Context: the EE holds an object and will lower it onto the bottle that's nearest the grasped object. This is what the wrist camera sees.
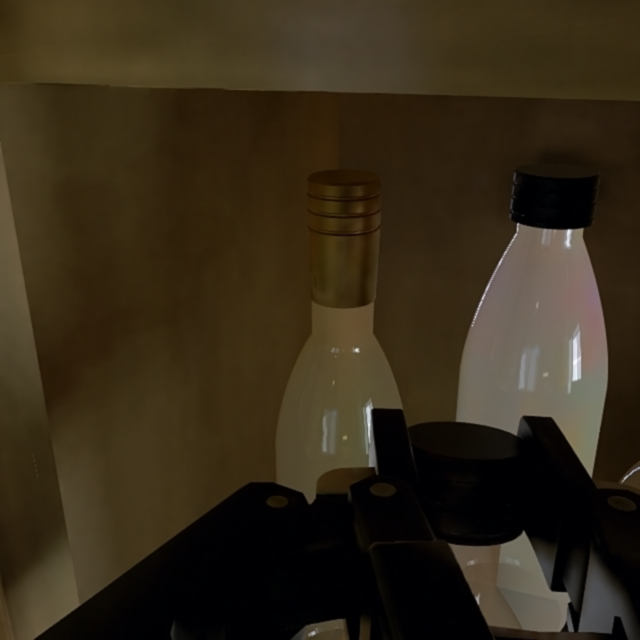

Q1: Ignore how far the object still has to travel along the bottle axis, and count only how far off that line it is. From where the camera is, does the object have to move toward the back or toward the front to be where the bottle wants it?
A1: back

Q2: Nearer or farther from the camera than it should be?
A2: nearer

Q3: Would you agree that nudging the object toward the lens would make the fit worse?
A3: Yes

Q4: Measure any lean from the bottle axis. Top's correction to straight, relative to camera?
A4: 14° toward the camera.

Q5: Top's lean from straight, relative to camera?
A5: 14° away from the camera.

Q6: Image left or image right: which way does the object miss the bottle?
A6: Image right
